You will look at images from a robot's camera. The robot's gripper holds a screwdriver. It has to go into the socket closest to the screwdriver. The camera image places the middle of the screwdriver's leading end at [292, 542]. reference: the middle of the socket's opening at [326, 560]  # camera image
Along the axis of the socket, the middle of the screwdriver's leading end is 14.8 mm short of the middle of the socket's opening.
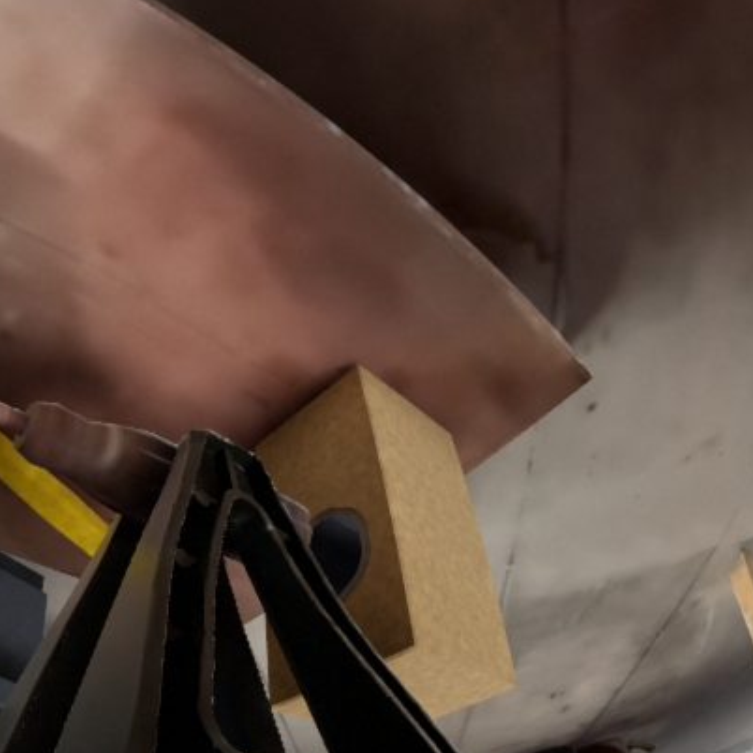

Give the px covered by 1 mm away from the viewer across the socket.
3.1
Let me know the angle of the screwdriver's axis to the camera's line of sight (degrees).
50.7°
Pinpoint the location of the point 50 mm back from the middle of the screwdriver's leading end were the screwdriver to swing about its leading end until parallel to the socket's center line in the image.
[55, 430]
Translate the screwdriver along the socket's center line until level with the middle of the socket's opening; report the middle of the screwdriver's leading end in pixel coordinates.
[345, 567]
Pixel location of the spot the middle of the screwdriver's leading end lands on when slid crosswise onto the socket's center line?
[274, 535]
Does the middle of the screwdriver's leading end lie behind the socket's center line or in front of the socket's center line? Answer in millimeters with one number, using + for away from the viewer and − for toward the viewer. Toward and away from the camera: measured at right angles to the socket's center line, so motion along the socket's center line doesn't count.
-6
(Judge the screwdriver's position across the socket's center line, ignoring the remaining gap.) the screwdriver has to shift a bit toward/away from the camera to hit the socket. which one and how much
away, 6 mm
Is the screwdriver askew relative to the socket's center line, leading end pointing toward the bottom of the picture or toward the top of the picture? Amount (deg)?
Up, 1.4°
